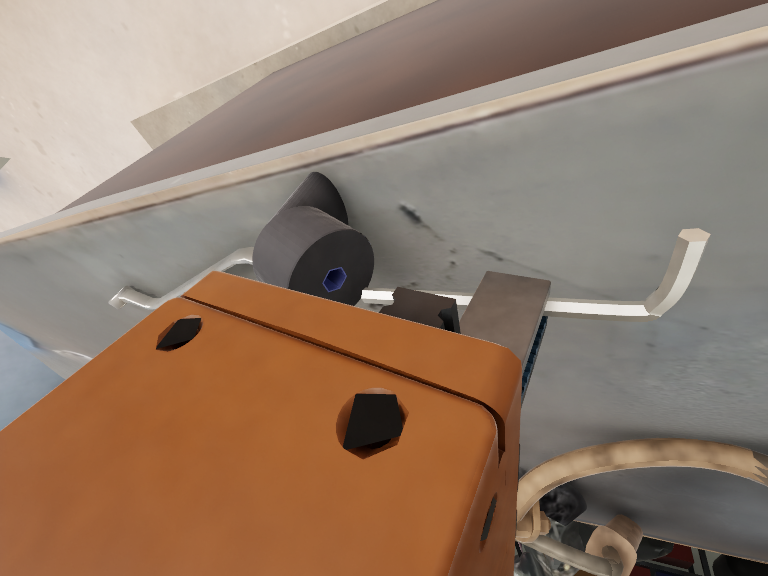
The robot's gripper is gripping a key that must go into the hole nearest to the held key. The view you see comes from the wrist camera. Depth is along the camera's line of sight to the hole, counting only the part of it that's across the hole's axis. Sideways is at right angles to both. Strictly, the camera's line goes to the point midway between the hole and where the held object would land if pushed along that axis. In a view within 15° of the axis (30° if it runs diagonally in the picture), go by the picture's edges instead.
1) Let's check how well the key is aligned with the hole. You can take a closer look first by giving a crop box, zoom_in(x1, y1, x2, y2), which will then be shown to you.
zoom_in(300, 230, 400, 330)
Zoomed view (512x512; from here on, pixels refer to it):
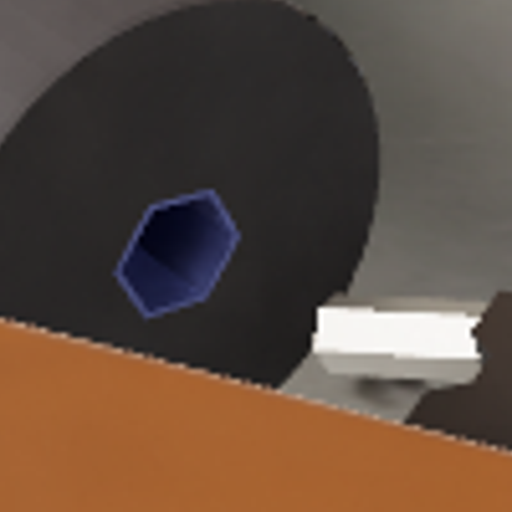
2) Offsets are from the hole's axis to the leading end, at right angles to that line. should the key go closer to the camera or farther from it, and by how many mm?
closer to the camera, 8.2 mm
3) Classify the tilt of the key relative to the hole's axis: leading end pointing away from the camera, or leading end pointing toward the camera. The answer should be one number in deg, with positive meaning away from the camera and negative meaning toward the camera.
-7
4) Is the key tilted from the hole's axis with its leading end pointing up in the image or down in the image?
Down
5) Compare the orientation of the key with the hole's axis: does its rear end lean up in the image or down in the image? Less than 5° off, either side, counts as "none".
Up
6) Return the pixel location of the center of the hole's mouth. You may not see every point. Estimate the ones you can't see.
x=179, y=254
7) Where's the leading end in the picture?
x=331, y=333
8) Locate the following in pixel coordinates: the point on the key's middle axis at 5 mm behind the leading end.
x=382, y=335
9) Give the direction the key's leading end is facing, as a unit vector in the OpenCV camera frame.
[-0.92, -0.04, 0.39]
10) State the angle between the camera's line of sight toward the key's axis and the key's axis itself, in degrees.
64
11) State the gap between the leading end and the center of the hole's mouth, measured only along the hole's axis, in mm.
13.2
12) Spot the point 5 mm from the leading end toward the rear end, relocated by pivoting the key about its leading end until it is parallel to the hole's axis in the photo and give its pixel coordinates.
x=367, y=359
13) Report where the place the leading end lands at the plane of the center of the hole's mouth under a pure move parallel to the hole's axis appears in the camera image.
x=242, y=268
